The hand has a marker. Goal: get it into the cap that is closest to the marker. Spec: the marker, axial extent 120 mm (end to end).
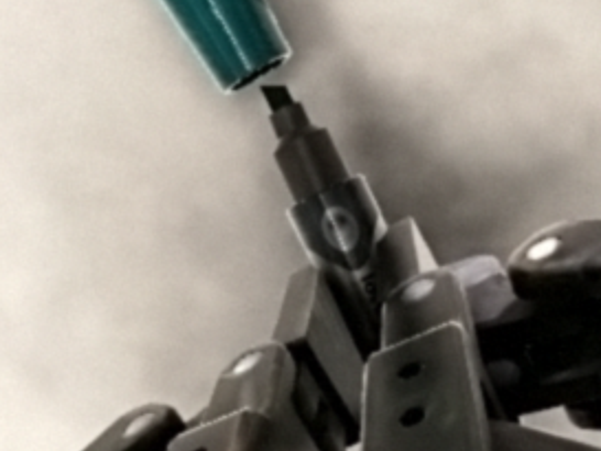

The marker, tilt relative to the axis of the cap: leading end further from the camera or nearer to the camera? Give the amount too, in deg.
Further, 6°
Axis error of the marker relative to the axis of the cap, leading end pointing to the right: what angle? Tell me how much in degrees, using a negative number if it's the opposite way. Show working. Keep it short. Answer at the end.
Leading end at [267, 84]
30 mm back along its center line: [333, 221]
If it were straight, that would be at [344, 214]
The difference has a component of 13.4 px to the left
At about 5.09 px/mm, that's 13.4 / 5.09 = 2.6 mm
Its back end leans asin(2.6 / 30) = 5° that way, so its leading end points to the right
Final answer: 5
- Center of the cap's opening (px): [258, 73]
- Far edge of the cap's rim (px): [260, 77]
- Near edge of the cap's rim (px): [255, 70]
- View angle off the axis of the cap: 83°
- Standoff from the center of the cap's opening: 3.3 mm
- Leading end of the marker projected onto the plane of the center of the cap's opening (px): [259, 70]
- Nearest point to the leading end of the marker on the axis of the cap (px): [266, 87]
